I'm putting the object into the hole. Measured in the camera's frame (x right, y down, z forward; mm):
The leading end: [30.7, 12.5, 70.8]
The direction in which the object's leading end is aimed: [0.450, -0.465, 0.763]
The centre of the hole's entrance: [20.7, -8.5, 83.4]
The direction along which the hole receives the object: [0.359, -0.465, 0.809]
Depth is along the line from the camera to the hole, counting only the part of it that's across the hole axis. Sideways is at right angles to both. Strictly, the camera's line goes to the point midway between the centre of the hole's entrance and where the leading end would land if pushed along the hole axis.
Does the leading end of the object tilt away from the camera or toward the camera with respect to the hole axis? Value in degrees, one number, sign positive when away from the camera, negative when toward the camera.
-1
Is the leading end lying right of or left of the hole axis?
Right
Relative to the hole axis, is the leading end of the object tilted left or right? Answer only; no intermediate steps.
Right
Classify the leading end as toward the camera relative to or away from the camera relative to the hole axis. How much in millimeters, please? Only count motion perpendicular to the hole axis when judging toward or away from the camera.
Away, 12 mm
